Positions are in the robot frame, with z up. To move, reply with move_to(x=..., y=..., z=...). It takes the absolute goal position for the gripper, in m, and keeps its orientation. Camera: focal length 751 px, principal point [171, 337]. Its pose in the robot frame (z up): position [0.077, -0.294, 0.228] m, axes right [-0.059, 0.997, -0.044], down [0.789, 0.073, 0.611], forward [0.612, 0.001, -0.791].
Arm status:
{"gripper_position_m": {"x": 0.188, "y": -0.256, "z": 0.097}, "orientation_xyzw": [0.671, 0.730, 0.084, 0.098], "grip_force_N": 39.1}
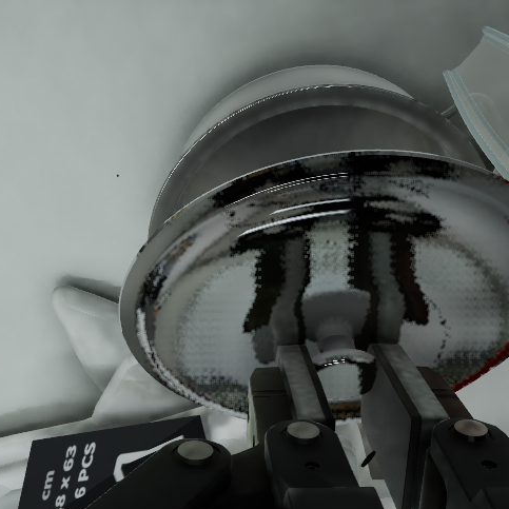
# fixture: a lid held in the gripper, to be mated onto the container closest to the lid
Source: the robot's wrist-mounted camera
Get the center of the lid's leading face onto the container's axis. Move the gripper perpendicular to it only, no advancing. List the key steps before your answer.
Now at {"x": 0.188, "y": -0.256, "z": 0.097}
Move by {"x": 0.014, "y": 0.005, "z": 0.000}
x: 0.188 + 0.014 = 0.202
y: -0.256 + 0.005 = -0.251
z: 0.097 + 0.000 = 0.097
=> move_to(x=0.202, y=-0.251, z=0.097)
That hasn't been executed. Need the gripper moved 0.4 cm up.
move_to(x=0.188, y=-0.256, z=0.101)
